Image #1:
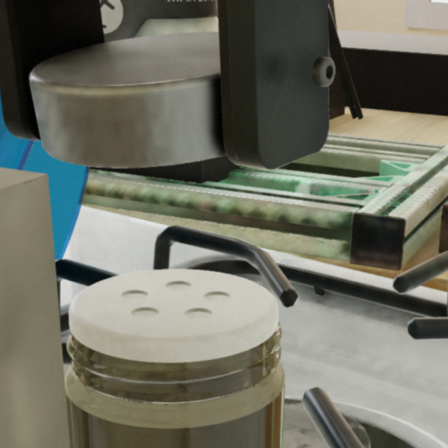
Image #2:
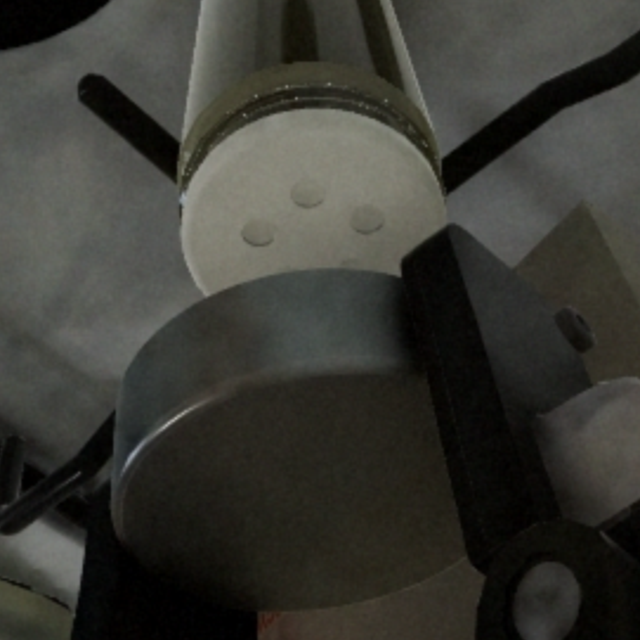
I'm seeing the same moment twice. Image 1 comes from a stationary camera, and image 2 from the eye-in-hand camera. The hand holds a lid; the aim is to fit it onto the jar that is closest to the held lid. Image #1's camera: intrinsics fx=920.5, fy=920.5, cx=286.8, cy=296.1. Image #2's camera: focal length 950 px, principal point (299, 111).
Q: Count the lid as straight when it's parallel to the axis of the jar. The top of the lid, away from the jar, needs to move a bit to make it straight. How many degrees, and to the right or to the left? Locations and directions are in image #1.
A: 7° to the right

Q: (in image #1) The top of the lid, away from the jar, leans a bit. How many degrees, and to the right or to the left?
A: 7° to the left

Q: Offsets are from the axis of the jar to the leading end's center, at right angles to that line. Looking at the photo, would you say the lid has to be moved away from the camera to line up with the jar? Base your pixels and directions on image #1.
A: No

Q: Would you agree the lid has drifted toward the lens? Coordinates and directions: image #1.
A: No

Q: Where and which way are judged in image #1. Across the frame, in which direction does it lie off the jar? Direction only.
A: left

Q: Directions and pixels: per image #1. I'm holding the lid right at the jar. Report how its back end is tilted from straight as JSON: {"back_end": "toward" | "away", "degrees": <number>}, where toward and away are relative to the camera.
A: {"back_end": "toward", "degrees": 5}
